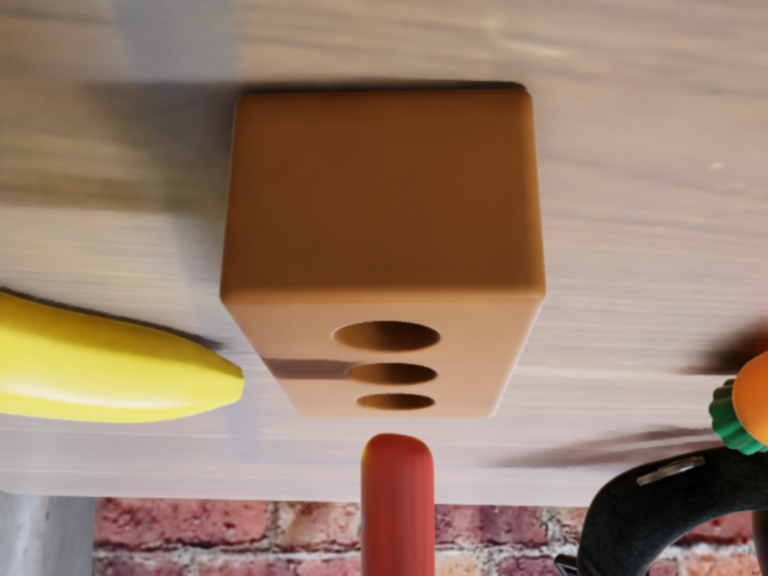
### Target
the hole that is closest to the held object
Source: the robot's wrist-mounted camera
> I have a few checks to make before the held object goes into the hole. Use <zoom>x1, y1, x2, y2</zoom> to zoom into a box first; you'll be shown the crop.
<zoom>240, 216, 600, 576</zoom>
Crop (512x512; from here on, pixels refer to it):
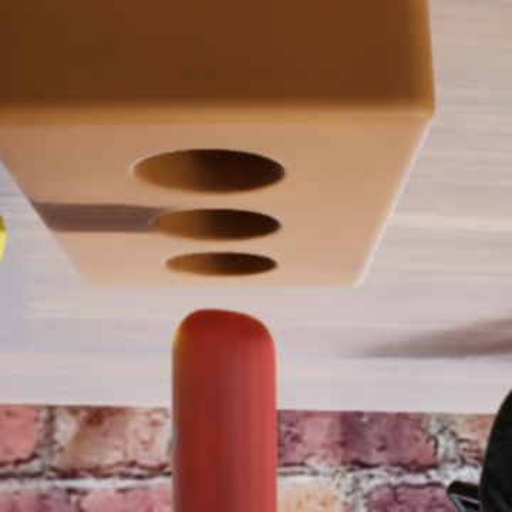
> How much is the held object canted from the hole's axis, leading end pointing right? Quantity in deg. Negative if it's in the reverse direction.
4
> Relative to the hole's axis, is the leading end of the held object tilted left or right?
right
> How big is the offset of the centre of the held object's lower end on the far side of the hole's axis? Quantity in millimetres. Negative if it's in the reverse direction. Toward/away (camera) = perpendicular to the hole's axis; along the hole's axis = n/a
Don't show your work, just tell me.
-3
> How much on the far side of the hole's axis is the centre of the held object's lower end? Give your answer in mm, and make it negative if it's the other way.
-3
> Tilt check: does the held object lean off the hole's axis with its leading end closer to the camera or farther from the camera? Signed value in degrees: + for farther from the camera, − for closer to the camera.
5
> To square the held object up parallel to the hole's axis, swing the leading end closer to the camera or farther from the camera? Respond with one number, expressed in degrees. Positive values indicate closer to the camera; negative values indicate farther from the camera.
5
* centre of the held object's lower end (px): x=223, y=313
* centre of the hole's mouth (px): x=214, y=225
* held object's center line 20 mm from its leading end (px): x=212, y=452
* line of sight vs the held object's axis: 74 degrees
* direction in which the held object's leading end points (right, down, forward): [0.08, -0.89, 0.44]
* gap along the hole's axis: 14 mm
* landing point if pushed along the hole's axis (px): x=223, y=220
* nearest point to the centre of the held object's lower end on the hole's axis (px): x=214, y=317
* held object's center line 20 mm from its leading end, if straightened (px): x=223, y=454
